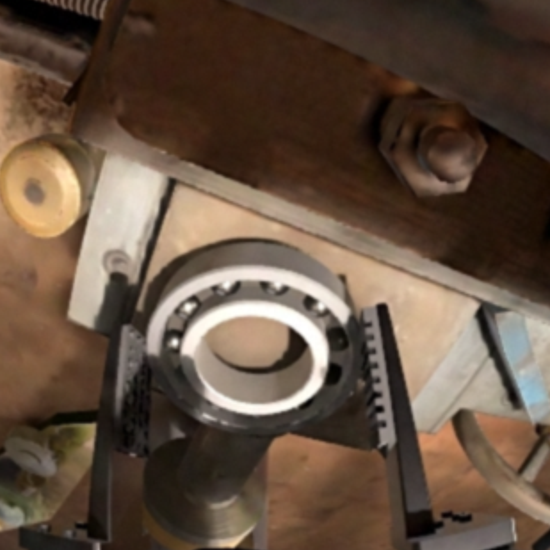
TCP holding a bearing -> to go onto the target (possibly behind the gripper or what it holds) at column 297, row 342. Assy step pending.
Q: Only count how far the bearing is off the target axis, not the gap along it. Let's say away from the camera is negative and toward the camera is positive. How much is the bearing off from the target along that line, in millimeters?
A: +7 mm
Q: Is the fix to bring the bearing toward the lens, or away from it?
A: Away from the lens, 7 mm.
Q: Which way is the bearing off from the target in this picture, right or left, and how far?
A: Left, 15 mm
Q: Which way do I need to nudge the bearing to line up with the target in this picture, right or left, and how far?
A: Right, 15 mm
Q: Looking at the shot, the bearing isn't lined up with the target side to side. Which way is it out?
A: Left
